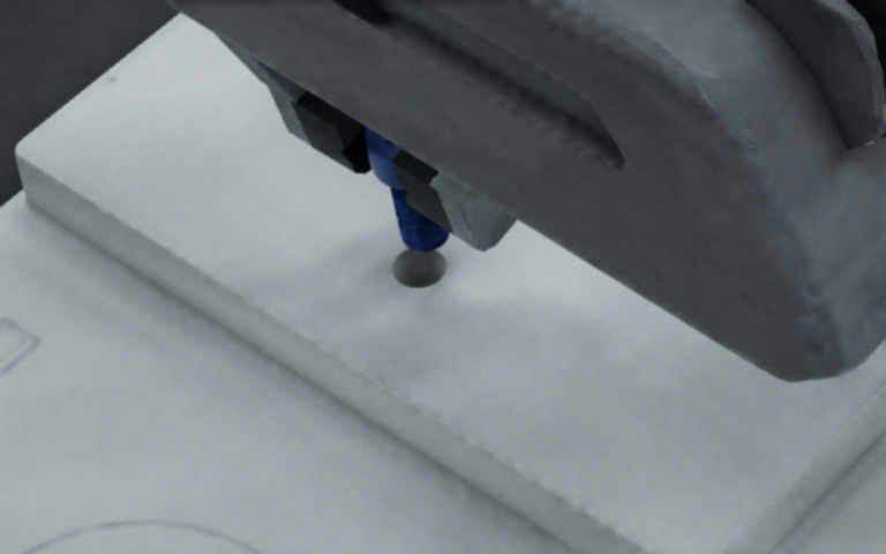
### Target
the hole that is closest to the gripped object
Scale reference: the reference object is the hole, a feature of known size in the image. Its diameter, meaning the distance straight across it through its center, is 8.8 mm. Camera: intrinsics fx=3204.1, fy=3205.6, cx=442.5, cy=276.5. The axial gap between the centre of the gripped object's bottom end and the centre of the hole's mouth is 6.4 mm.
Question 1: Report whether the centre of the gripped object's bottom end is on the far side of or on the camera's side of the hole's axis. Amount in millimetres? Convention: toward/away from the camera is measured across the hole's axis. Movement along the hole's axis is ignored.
1.4 mm to the far side
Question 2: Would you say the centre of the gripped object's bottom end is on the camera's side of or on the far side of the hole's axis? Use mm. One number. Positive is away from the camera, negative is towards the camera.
1.4
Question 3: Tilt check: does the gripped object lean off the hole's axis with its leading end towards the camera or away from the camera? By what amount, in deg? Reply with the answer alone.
7° away
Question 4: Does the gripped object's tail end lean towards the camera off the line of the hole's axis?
Yes
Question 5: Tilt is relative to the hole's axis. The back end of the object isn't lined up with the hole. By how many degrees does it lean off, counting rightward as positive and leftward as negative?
-3°
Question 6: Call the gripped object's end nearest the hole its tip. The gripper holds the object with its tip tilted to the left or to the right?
The tip is tilted to the right.
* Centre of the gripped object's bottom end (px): (425, 233)
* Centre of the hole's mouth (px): (419, 266)
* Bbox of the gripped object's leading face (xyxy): [401, 213, 450, 253]
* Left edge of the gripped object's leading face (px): (400, 237)
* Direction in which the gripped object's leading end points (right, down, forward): [0.11, 0.56, 0.82]
